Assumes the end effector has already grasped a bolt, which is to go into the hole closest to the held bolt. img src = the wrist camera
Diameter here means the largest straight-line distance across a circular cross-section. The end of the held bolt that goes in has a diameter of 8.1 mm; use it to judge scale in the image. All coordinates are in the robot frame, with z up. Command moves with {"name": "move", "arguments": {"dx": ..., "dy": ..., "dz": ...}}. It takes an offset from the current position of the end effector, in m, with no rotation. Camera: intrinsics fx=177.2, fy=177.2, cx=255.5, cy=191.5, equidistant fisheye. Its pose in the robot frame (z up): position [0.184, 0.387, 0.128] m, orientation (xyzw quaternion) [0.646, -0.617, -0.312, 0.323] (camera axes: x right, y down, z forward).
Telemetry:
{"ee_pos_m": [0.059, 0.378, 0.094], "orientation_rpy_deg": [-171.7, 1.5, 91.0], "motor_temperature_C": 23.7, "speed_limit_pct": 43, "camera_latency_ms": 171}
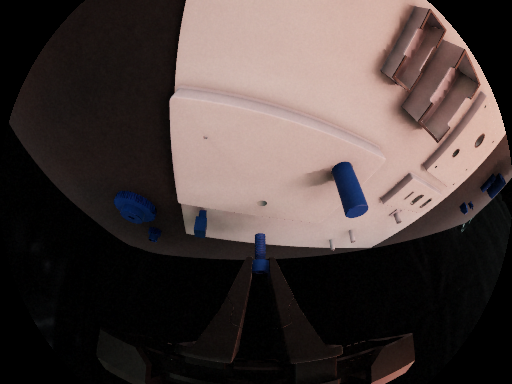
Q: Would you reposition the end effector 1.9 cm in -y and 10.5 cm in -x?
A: {"name": "move", "arguments": {"dx": -0.105, "dy": -0.019, "dz": 0.000}}
